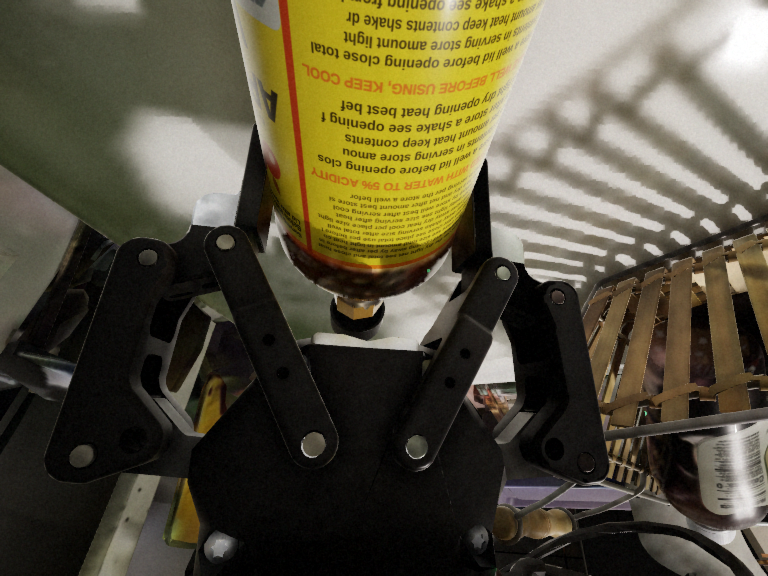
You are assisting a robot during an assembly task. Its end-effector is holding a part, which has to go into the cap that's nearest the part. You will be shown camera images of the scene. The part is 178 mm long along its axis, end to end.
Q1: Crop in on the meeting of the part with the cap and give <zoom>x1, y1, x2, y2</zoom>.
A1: <zoom>250, 210, 480, 440</zoom>
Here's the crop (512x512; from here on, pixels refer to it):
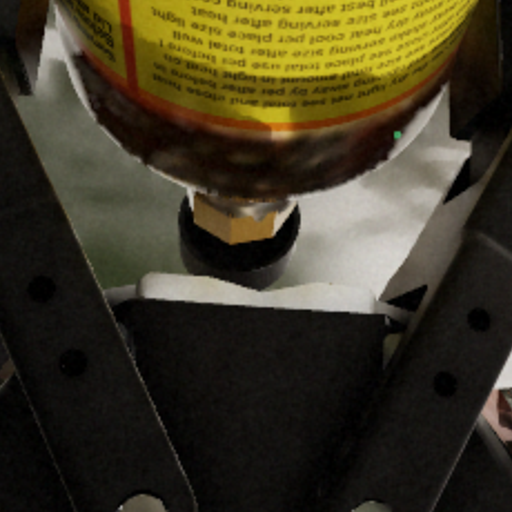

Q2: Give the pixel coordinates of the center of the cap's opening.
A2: (239, 216)

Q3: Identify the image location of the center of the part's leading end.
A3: (240, 197)

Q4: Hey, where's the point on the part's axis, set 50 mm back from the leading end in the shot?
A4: (250, 60)

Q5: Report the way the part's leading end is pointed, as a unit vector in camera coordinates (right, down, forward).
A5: [-0.10, 0.54, 0.84]

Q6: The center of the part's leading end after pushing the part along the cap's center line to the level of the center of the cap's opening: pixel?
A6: (238, 222)

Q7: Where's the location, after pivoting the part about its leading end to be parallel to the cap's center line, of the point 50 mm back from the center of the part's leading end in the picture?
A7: (254, 59)

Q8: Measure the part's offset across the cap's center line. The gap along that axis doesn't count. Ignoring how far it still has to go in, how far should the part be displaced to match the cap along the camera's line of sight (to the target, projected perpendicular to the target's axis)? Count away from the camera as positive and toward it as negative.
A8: +1.6 mm

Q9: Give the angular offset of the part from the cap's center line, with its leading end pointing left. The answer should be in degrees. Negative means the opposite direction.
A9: -1

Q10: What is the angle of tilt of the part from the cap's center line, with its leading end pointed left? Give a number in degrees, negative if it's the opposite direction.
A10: -1

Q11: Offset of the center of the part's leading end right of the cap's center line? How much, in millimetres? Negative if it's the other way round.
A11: -0.2
